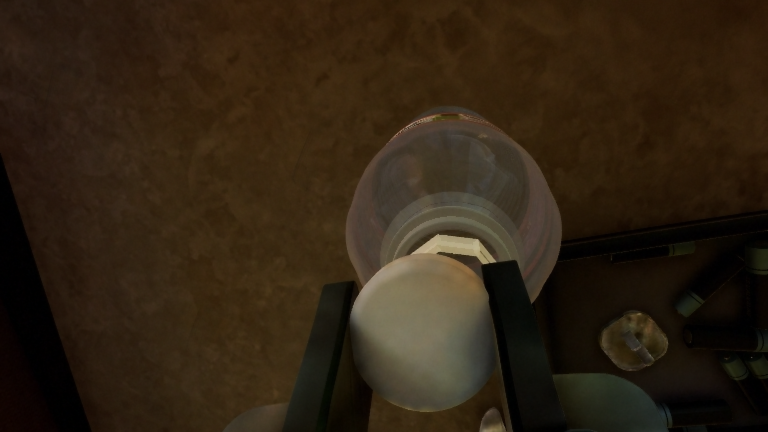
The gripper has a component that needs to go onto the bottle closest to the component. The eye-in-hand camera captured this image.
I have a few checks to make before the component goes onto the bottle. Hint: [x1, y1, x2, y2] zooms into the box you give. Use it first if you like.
[330, 160, 590, 420]
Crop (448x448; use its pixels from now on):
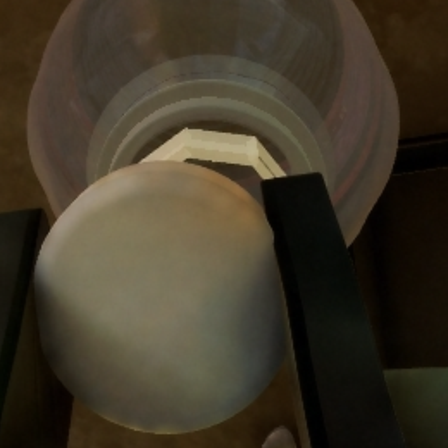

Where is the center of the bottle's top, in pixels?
(209,232)

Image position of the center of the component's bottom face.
(165,281)

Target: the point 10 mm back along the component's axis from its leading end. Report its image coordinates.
(160,304)

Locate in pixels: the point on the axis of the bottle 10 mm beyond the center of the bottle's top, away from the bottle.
(210,271)

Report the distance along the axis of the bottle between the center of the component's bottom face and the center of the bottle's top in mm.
7.3 mm

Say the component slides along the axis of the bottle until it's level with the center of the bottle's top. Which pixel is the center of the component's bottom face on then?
(167,252)

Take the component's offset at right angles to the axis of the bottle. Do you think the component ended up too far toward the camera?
No

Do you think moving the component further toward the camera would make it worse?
No

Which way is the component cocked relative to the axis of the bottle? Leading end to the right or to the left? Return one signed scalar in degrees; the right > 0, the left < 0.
1.2

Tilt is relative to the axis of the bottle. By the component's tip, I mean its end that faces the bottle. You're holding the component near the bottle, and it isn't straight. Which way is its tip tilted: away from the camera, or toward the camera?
away

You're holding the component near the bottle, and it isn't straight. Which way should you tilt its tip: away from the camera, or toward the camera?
toward

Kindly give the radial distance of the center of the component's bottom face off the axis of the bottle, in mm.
5.9
